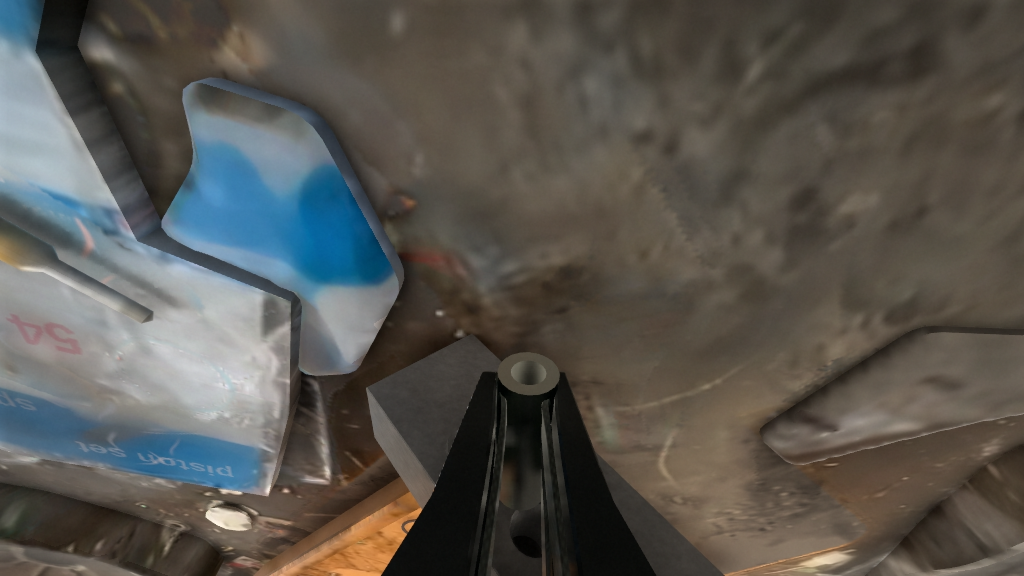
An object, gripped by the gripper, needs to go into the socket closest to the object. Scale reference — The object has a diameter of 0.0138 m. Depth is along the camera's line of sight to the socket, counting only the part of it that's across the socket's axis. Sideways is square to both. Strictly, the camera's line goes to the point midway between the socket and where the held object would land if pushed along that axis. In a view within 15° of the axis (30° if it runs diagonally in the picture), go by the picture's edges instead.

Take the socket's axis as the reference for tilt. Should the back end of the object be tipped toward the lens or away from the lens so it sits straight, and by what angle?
Toward the lens, 5°
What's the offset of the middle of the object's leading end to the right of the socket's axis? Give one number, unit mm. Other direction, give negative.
-7.4
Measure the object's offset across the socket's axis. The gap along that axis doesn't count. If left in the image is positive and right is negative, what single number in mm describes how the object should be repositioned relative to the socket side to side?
-7.4 mm
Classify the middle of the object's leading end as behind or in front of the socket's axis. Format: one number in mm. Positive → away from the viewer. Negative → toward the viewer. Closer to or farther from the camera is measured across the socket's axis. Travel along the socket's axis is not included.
3.0
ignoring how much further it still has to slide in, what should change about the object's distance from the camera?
make it closer
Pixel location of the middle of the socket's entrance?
[534, 529]
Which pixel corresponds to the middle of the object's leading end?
[520, 485]
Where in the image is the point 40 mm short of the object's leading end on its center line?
[528, 378]
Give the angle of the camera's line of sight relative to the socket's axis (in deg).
23°
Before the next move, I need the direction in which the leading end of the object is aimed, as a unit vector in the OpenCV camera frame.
[-0.03, 0.86, 0.51]
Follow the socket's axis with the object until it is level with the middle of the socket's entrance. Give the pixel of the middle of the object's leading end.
[513, 508]
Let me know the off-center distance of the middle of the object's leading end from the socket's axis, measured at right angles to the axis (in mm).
8.0 mm
